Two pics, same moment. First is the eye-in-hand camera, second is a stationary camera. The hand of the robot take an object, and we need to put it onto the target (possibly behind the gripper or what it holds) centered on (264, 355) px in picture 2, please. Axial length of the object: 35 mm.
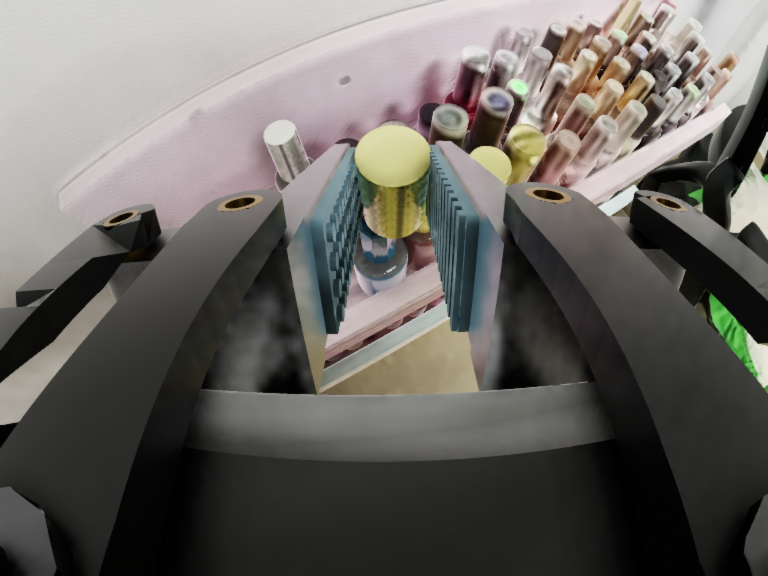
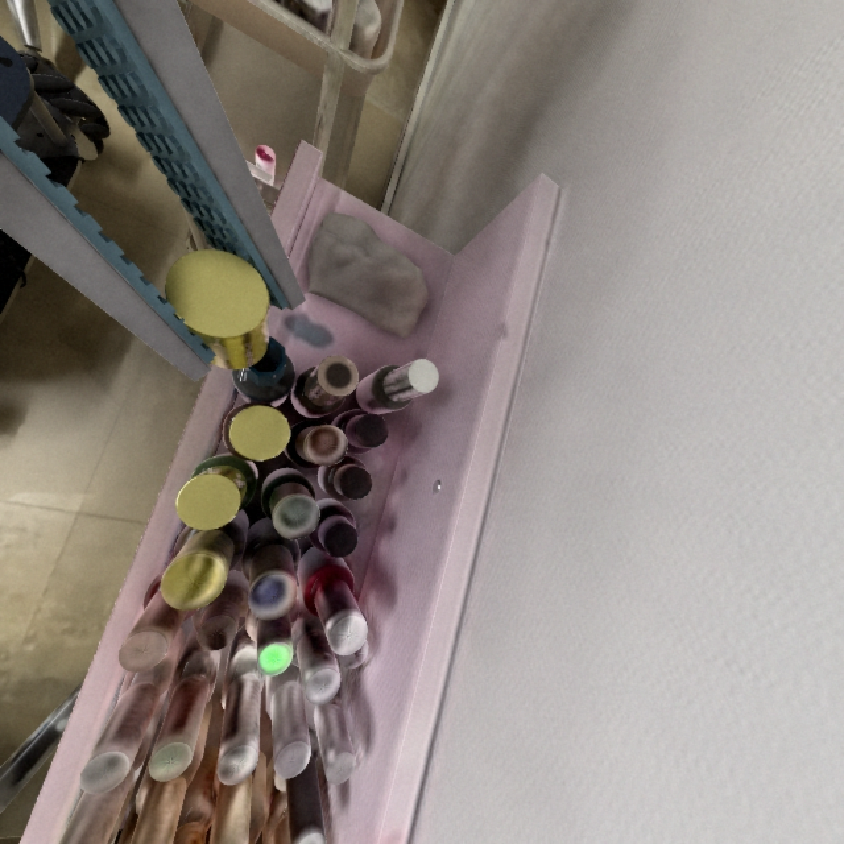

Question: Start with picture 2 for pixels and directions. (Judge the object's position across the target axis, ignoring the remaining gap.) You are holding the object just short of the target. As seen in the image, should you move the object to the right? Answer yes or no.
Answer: Yes
